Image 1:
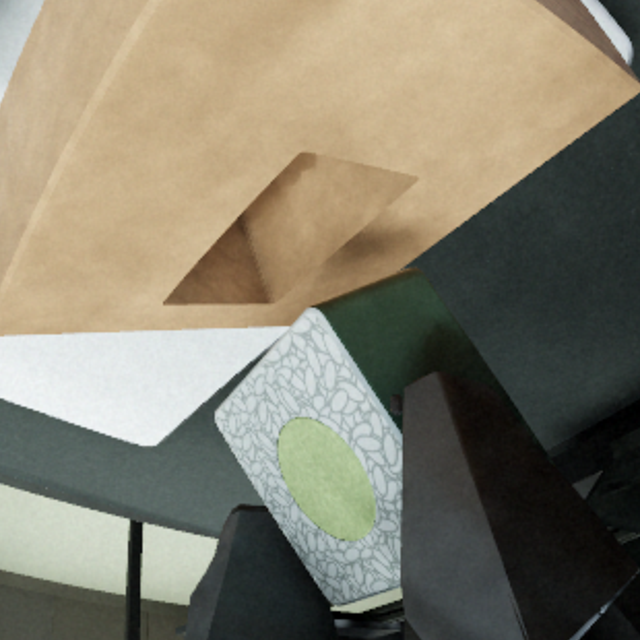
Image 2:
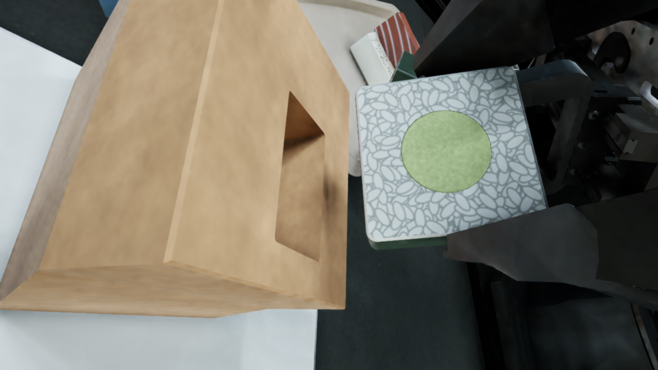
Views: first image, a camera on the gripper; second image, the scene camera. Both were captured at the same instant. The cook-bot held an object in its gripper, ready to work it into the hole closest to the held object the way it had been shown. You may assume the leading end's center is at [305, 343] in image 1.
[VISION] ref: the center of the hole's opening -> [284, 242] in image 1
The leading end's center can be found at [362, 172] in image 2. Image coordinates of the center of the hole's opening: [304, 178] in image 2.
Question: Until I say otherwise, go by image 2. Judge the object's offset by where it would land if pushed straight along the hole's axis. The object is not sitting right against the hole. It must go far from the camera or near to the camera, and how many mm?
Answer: Far from the camera, by 1.9 mm.
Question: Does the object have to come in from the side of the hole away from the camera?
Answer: No
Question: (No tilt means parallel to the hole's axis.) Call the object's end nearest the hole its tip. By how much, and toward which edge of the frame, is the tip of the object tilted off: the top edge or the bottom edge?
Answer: 2° toward the top edge
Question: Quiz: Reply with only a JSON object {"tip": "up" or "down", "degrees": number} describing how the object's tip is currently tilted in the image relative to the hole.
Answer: {"tip": "up", "degrees": 2}
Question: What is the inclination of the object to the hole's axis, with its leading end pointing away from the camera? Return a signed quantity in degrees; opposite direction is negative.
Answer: -14
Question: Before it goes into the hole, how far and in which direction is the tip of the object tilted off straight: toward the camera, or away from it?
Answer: 14° toward the camera
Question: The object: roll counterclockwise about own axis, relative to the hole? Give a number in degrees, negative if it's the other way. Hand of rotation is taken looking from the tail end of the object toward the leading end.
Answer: 9
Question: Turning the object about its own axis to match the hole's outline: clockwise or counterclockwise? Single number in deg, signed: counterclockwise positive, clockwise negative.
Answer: -9
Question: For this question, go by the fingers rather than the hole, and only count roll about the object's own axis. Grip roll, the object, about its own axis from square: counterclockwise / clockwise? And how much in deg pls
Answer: Counterclockwise, 10°
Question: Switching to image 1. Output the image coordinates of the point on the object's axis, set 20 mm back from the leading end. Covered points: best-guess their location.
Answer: [378, 457]
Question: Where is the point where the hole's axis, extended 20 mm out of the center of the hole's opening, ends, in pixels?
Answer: [325, 358]
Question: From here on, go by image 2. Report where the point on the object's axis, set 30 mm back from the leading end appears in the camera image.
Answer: [488, 161]
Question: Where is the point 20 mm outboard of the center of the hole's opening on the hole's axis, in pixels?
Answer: [376, 168]
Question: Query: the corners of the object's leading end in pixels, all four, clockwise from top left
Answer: [354, 86], [359, 122], [370, 250], [366, 242]
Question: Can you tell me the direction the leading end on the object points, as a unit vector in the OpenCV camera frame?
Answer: [-0.99, 0.09, 0.13]
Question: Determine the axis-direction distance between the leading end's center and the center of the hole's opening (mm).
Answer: 16.8 mm
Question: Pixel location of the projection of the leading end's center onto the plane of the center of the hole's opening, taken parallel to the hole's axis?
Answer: [302, 181]
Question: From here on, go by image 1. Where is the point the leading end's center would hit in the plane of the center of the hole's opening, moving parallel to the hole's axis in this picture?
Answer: [272, 247]
